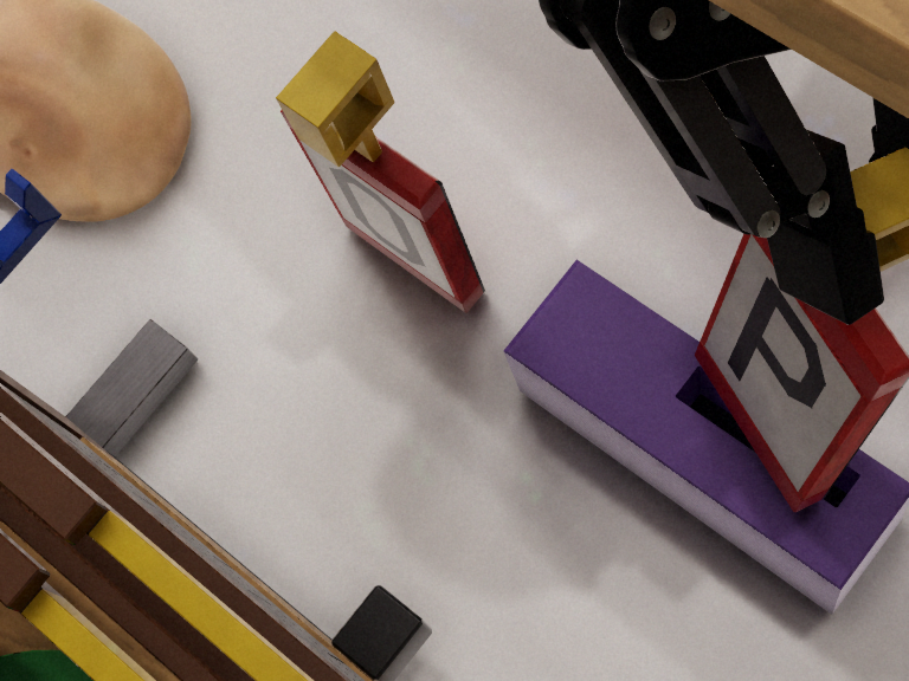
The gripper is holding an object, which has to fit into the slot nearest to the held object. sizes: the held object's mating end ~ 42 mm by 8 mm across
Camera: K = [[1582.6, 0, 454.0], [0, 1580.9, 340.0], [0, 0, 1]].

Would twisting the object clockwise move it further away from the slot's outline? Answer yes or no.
Yes

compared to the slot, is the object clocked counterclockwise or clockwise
clockwise

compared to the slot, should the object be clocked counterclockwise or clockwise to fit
counterclockwise

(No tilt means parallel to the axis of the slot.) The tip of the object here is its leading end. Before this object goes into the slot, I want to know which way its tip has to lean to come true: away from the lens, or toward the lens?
Away from the lens

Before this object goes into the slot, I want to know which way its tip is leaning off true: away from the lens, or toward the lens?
Toward the lens

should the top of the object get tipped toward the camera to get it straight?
yes

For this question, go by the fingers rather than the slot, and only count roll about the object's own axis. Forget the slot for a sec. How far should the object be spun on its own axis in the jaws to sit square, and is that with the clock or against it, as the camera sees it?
8 degrees against the clock

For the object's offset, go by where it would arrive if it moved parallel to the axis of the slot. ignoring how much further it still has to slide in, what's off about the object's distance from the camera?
it's too far

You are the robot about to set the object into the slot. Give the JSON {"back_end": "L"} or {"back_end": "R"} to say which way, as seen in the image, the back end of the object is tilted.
{"back_end": "R"}

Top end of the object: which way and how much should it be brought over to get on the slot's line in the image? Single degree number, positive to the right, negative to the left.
-11°

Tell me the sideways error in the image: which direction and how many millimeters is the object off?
Left, 2.1 mm
